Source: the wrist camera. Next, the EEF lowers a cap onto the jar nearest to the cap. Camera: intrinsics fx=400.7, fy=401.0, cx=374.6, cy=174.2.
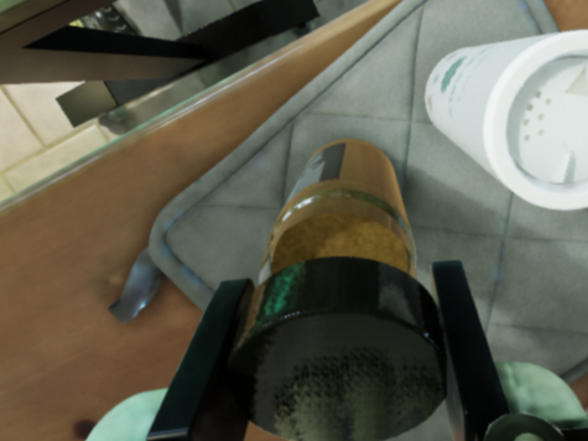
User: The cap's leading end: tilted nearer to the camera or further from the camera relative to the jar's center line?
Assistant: Nearer

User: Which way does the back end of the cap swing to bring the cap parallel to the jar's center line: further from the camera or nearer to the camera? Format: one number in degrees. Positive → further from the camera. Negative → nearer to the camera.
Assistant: -14

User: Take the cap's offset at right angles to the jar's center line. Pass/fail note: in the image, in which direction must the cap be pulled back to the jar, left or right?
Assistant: Left

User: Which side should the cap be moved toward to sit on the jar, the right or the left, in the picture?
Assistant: left

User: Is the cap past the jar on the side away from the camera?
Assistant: Yes
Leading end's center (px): (342, 330)
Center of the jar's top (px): (340, 269)
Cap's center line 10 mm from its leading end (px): (340, 371)
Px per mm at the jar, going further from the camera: 3.3
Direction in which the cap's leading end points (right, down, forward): [-0.04, -0.50, 0.87]
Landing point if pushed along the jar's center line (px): (345, 279)
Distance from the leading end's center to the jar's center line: 3.5 mm
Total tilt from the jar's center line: 14 degrees
